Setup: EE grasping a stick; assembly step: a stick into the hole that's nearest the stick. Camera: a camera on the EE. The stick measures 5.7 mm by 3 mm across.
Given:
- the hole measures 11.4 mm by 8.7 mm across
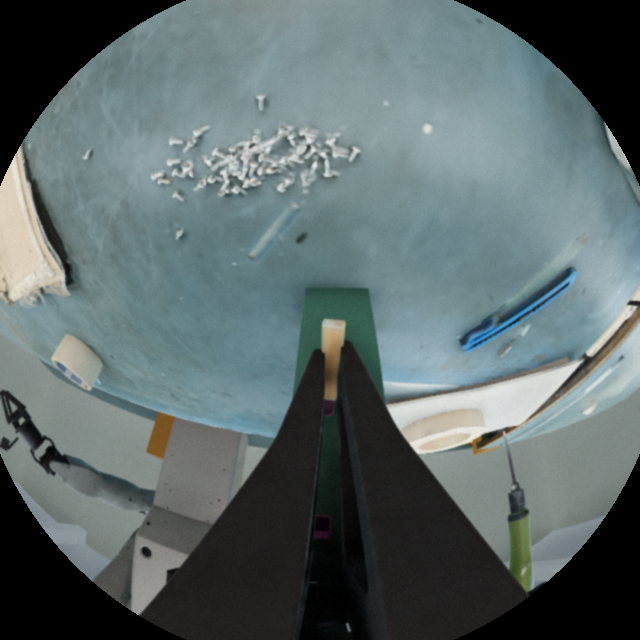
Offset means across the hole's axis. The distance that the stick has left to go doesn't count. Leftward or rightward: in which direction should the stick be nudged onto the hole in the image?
Leftward

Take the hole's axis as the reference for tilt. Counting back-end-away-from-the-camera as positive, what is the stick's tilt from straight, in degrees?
-2 degrees

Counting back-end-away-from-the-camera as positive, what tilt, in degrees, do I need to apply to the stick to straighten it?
2 degrees

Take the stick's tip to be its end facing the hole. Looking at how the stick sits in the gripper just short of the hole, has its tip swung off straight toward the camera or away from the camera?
Its tip has swung 2° away from the camera.
